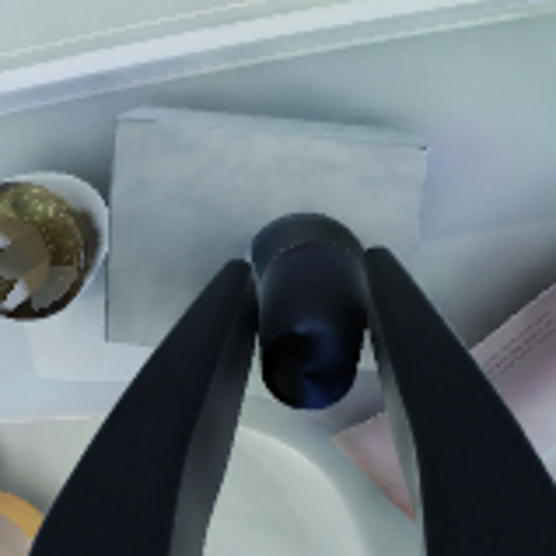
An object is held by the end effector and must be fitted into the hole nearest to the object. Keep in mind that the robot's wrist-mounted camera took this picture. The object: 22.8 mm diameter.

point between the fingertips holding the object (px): (310, 304)
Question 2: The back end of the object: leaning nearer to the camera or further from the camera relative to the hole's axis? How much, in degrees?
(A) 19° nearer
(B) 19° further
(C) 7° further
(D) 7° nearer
C
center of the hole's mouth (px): (305, 274)
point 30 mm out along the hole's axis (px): (300, 318)
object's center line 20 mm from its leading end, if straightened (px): (313, 321)
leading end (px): (314, 291)
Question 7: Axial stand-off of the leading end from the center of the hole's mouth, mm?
Unclear from this far: about 0 to 13 mm. A closer look would settle it.
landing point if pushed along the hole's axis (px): (315, 284)
